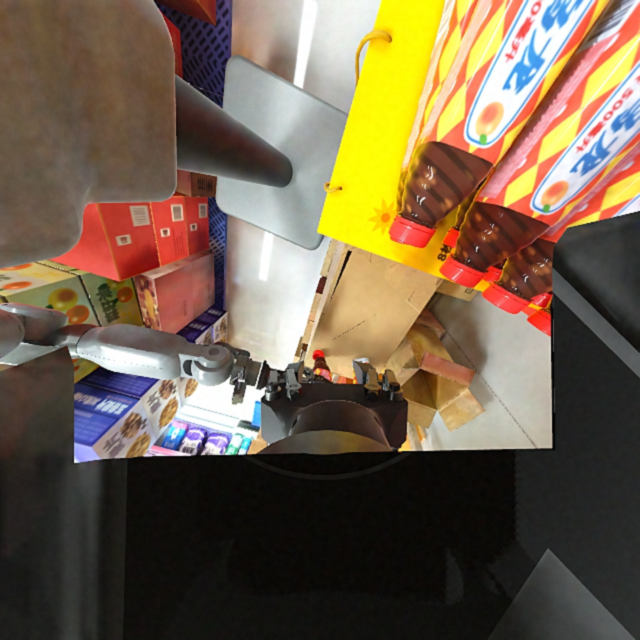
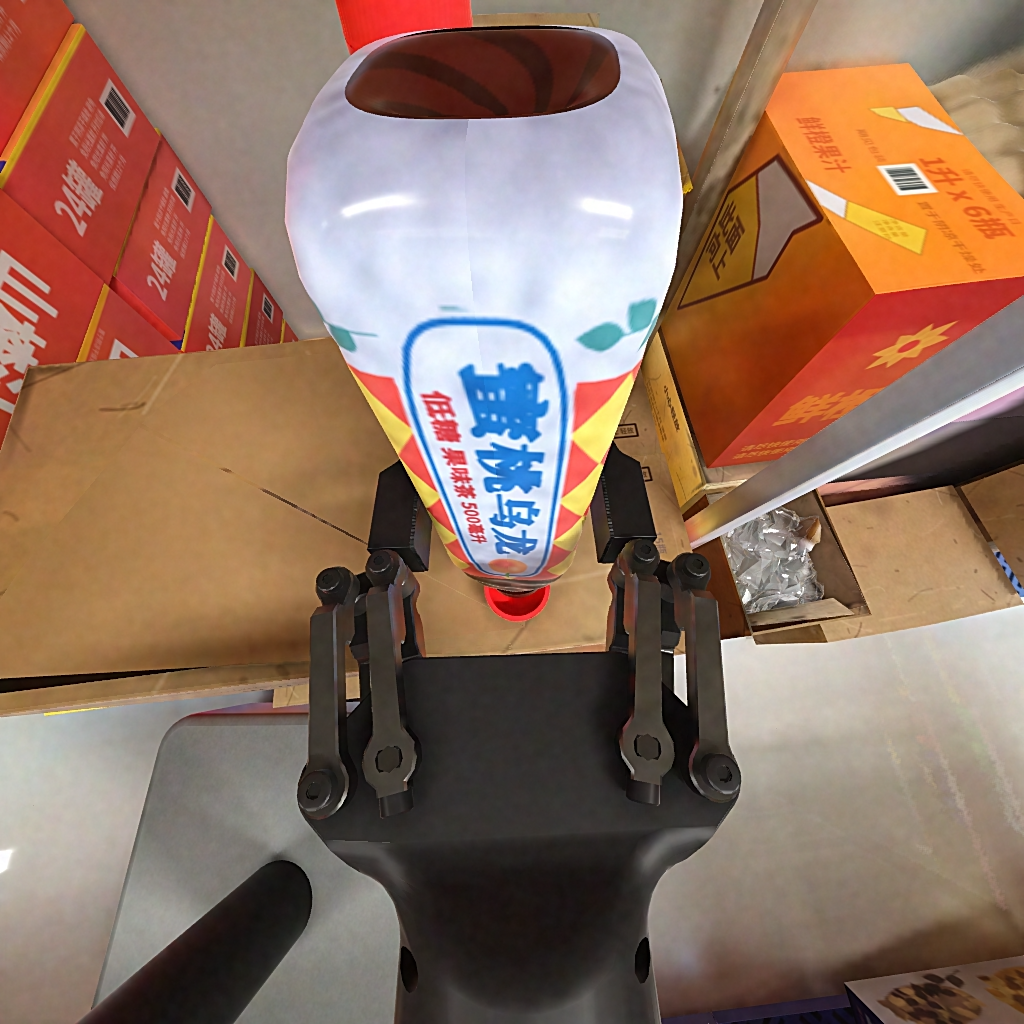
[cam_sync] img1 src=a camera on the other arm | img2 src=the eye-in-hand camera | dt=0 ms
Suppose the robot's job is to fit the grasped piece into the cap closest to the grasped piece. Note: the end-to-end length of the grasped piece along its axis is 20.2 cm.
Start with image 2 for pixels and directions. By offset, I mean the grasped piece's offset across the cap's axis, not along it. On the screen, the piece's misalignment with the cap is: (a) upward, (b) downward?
(a) upward
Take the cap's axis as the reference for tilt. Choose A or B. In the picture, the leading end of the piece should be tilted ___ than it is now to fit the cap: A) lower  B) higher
B
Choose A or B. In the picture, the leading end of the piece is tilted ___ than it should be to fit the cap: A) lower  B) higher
A
